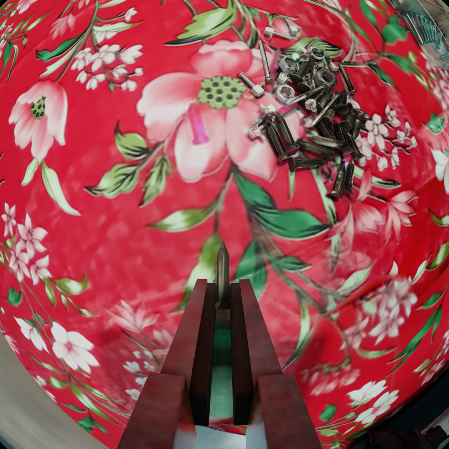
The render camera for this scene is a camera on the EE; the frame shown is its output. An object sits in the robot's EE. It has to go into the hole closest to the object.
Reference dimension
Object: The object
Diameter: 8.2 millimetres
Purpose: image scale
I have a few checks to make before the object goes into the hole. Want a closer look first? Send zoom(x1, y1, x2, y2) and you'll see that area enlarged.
zoom(160, 210, 320, 370)
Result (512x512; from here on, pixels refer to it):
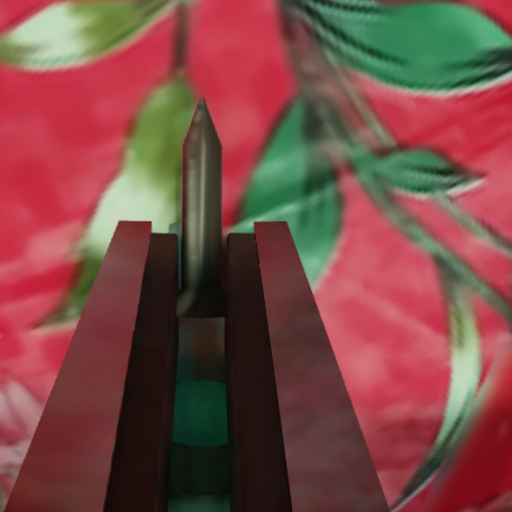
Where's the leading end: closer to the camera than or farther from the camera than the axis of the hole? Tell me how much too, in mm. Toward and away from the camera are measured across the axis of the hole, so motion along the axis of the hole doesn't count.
9 mm farther
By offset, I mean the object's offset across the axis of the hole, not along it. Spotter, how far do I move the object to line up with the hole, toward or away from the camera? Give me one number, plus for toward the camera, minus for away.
+9 mm
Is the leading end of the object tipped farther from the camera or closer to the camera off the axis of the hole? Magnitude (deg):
21 deg closer
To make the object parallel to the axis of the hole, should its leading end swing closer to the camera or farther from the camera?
Farther
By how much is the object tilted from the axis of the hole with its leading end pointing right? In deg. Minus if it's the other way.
+1
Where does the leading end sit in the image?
(201, 312)
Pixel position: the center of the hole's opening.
(201, 411)
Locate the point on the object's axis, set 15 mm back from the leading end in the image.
(201, 179)
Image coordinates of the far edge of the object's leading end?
(202, 306)
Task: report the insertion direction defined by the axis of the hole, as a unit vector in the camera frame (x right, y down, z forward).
[-0.02, 0.99, 0.13]
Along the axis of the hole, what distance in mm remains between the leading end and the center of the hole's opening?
7 mm
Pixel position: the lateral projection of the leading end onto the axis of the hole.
(202, 357)
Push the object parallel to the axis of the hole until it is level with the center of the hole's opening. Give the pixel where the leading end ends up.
(201, 363)
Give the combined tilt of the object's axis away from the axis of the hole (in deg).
21
